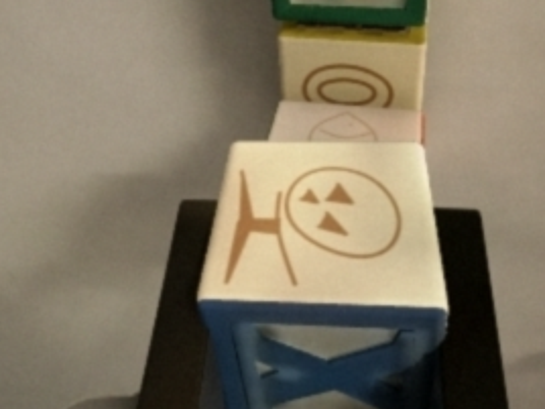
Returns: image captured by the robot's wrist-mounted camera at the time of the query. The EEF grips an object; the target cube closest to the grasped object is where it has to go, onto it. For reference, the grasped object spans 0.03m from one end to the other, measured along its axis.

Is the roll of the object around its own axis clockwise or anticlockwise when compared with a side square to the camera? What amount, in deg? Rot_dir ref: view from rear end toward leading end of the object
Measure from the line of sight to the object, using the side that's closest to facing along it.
anticlockwise, 4 degrees
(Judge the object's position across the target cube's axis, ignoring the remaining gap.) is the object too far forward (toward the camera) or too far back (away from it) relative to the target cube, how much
too far back, 4.6 mm
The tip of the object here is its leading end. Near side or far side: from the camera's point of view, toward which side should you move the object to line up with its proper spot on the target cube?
Near side
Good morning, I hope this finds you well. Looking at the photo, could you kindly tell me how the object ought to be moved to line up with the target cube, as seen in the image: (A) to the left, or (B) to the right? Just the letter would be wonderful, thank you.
A
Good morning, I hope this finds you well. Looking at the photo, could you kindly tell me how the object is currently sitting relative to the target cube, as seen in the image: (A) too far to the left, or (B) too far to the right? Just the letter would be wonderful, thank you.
B
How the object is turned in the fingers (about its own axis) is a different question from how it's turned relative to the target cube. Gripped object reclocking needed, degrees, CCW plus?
-2°
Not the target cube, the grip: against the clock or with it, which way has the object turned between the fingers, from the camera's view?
against
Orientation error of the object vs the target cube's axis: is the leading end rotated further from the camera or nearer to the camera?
further
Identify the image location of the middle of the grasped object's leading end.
[328, 205]
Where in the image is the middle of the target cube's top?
[349, 71]
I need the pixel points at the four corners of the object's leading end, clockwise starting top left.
[230, 137], [424, 137], [416, 266], [249, 261]
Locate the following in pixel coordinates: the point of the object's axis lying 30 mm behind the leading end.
[322, 374]
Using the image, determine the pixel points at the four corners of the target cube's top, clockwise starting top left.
[275, 34], [427, 41], [421, 107], [280, 97]
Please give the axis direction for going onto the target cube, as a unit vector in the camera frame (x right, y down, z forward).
[0.21, -0.58, 0.79]
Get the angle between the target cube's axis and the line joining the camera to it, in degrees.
35 degrees
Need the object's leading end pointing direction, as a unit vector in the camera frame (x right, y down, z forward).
[0.11, -0.57, 0.81]
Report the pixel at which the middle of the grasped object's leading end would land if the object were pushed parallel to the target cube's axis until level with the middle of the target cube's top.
[350, 89]
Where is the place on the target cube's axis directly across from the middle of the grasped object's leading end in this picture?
[326, 185]
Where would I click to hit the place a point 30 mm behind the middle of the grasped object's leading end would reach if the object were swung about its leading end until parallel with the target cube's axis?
[297, 373]
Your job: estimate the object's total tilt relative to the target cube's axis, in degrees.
6 degrees
